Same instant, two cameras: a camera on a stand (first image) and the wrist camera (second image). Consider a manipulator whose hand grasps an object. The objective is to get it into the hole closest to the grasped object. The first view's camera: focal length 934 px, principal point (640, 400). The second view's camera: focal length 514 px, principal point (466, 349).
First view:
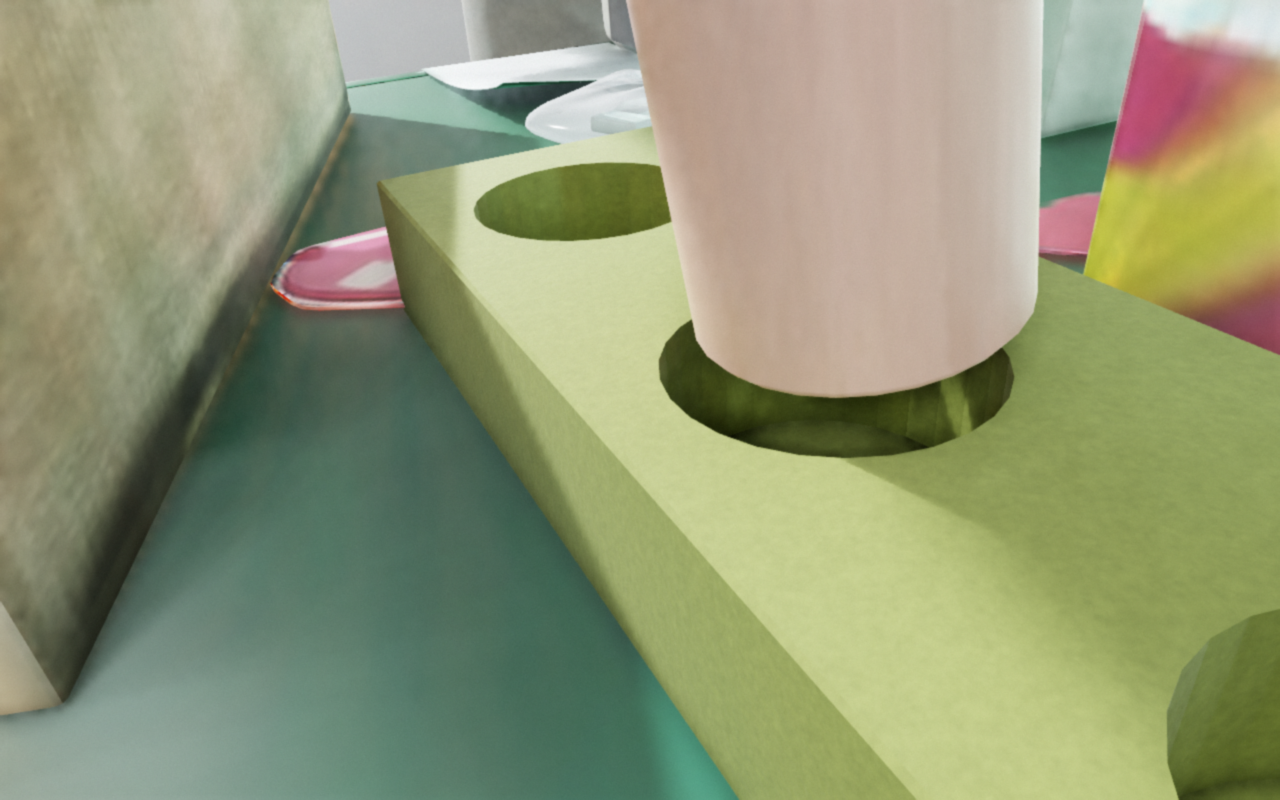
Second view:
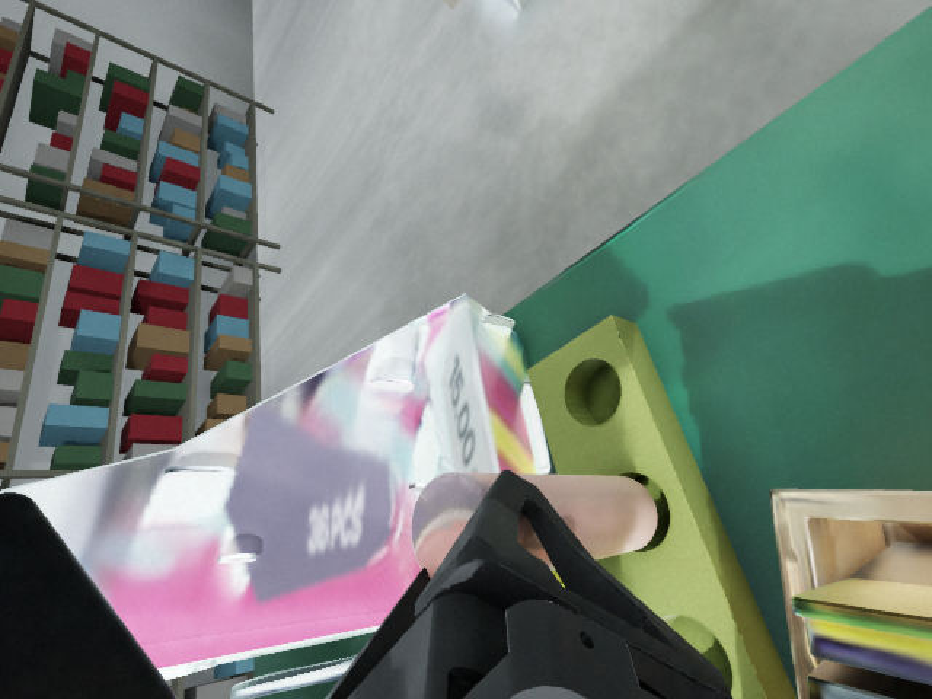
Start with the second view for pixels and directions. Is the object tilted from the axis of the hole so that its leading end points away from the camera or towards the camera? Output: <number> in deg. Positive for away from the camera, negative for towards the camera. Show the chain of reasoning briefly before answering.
Leading end at (622, 513)
50 mm back along its center line: (572, 518)
If it were straight, that would be at (558, 518)
The difference has a component of 13.7 px towards the camera
At about 1.84 px/mm, that's 13.7 / 1.84 = 7.4 mm
Its rear end leans asin(7.4 / 50) = 9° that way, so its leading end points away from the camera
Final answer: 9
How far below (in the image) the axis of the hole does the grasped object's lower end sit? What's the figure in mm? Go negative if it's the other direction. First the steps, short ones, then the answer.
Leading end at (622, 513), hole at (633, 511)
Gap along the axis ≈ 5.3 mm
Pushed straight in, it lands at (628, 512)
Its miss has a component of 0.8 px down in the image
Scale that way ≈ 2.11 px/mm
Offset = 0.8 / 2.11 = 0.4 mm
Final answer: 0.4
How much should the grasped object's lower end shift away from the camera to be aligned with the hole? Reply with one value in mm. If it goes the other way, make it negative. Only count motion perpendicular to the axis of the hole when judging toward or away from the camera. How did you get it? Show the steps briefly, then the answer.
The second view: leading end at (622, 513), hole at (633, 511)
The first view: leading end at (858, 309), hole at (830, 359)
Let g be the gap along the axis, d the offset away from the second view's camera, and s the offset downward in the second view
s ≈ 0.4 mm
In the second view it looks 5.5 mm out along the axis: 0.53 g + 0.85 d = 5.5
In the first view it looks 5.5 mm out along the axis: 0.88 g + 0.21 d + 0.43 s = 5.5
Solving: g = 5.3 mm, d = 3.2 mm
Final answer: -3.2
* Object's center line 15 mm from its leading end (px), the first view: (845, 178)
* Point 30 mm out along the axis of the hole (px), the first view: (843, 79)
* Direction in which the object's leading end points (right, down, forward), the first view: [0.21, 0.82, 0.53]
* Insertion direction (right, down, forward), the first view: [0.06, 0.85, 0.52]
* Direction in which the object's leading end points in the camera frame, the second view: [0.65, 0.19, 0.74]
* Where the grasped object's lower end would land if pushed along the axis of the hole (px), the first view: (855, 352)
